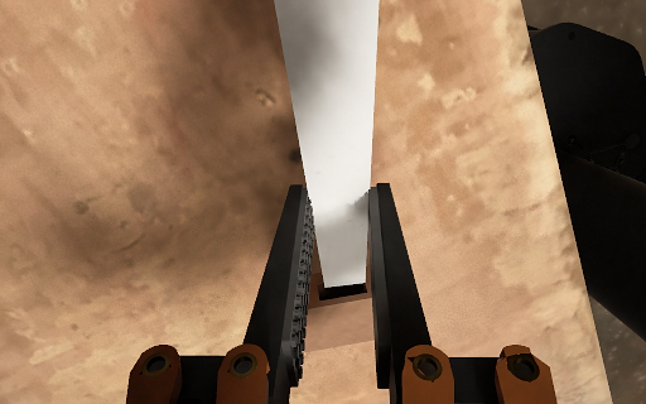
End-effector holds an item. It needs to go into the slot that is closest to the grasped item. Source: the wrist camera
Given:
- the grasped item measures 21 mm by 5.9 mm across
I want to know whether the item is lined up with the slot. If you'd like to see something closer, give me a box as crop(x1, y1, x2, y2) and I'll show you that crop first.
crop(230, 100, 460, 330)
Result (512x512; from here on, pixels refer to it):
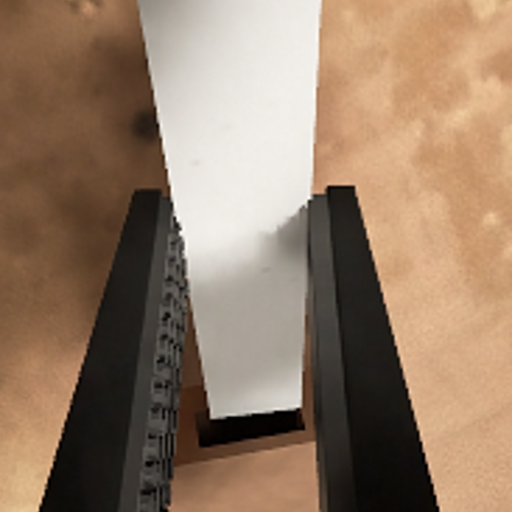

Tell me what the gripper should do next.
Swing the item's tail end 13.5° farther from the camera, pivoting on its leading end. Roll it 3.6° counterclockwise, as seen from its tail end. Shift the item 1.7 mm left and 2.7 mm closer to the camera. Then slide it straight in.

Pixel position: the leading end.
(254,401)

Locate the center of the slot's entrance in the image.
(249,421)

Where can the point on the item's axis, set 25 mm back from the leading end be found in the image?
(251,357)

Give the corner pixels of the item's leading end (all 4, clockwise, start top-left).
(208,394), (296,384), (300,407), (211,418)

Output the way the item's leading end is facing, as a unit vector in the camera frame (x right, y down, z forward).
[0.07, 0.52, 0.85]

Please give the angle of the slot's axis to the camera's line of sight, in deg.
33.6

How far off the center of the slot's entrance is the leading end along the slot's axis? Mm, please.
3.9 mm

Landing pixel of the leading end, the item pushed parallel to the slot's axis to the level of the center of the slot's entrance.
(255,410)

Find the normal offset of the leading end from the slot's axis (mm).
3.2
